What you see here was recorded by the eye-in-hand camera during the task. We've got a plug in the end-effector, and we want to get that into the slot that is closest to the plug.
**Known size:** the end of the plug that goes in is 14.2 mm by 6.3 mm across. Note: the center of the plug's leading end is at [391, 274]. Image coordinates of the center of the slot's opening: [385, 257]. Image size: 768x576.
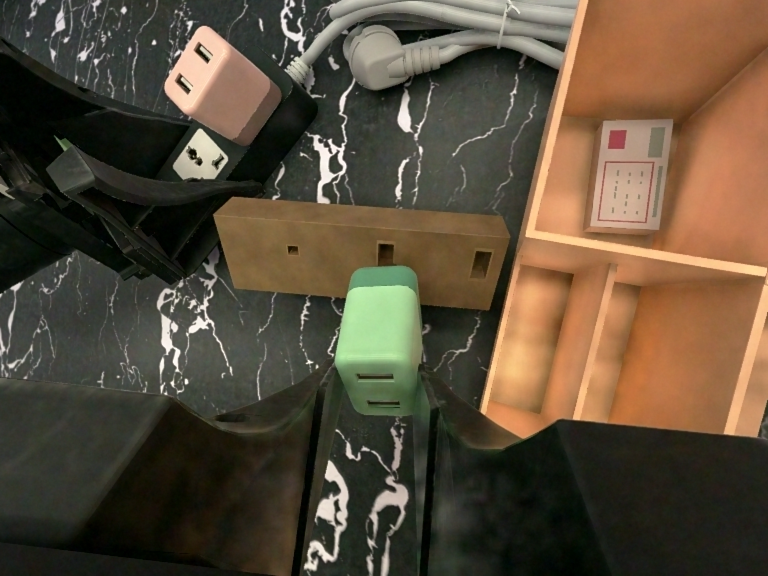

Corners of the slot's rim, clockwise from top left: [378, 243], [394, 244], [392, 271], [377, 270]
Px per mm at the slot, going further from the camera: 1.8
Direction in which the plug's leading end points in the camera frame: [0.09, -0.70, 0.71]
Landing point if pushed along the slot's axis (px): [392, 269]
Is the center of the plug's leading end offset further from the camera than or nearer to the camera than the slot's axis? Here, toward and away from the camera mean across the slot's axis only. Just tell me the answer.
Further
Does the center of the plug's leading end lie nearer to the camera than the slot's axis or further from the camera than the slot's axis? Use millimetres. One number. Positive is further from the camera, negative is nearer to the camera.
6
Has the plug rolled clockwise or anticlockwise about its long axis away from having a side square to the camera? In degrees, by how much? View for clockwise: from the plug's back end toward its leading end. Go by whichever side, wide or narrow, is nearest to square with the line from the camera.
Anticlockwise, 12°
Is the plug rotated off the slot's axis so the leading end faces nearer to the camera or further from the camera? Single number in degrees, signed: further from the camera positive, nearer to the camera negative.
-7
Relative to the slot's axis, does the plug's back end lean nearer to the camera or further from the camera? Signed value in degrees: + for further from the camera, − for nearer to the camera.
7
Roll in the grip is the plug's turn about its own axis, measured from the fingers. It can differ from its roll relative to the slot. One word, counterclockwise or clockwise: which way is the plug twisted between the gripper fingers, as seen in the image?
counterclockwise
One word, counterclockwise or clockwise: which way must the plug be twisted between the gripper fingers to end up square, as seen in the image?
clockwise
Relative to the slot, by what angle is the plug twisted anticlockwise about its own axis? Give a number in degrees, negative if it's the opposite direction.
10
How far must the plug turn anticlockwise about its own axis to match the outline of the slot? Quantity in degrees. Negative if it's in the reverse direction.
-10
